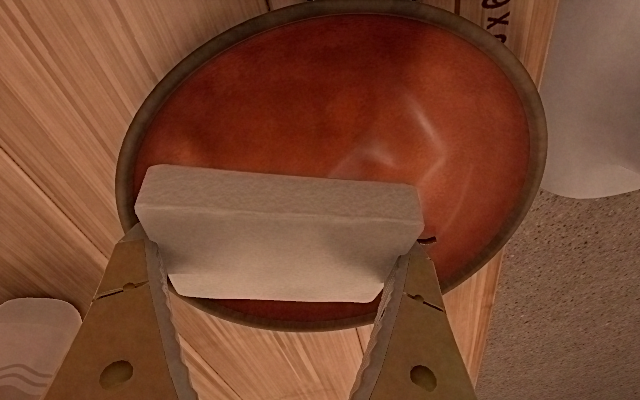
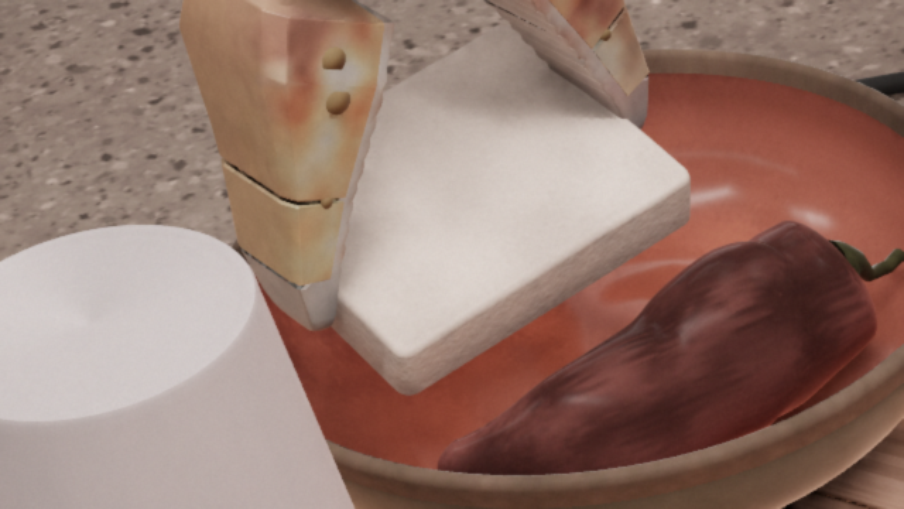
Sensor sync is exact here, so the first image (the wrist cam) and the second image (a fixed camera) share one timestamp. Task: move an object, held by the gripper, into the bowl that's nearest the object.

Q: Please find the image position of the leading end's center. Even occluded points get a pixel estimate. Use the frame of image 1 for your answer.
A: (284, 228)
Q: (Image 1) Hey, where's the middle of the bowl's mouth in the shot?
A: (341, 224)
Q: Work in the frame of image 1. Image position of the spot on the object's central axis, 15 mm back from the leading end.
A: (283, 260)
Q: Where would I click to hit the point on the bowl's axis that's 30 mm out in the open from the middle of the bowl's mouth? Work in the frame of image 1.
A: (353, 271)
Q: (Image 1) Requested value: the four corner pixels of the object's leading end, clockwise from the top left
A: (147, 160), (421, 182), (368, 269), (186, 261)
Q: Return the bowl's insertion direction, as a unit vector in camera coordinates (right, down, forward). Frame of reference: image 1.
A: [-0.13, -0.63, 0.76]
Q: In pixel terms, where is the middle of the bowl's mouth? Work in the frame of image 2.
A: (587, 244)
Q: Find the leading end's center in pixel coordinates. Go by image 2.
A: (461, 226)
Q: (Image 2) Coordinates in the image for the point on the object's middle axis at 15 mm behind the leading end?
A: (459, 188)
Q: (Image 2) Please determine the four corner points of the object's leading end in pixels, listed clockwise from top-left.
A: (231, 231), (511, 65), (694, 222), (407, 404)
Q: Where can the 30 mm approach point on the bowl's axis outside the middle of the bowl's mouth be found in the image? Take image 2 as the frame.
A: (572, 148)
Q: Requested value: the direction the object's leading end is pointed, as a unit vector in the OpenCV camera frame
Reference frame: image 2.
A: [0.05, 0.67, 0.74]
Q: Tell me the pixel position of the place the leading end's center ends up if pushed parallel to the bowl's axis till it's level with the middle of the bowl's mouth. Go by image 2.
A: (470, 275)
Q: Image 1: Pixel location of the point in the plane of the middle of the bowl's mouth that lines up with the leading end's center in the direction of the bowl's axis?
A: (283, 205)
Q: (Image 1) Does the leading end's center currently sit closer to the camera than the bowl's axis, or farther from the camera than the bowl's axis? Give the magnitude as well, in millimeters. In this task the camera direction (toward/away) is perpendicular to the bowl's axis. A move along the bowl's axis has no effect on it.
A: Closer, 19 mm
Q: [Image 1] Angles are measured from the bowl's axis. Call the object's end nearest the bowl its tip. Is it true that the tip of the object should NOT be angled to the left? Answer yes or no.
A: no
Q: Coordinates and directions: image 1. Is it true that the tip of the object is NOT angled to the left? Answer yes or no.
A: yes
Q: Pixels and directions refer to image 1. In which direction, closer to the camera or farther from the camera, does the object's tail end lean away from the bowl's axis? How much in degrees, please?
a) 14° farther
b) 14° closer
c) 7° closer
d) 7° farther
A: a
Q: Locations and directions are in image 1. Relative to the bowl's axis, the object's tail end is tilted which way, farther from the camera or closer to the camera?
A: Farther
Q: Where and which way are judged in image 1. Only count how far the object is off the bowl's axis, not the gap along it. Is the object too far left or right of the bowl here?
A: left
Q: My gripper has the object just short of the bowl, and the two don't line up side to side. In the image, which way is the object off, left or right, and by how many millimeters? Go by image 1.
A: Left, 26 mm
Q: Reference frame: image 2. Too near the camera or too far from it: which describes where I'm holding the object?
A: Too near the camera.
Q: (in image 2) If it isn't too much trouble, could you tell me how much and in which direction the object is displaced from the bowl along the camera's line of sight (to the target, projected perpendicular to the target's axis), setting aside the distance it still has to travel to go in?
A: 6 mm toward the camera
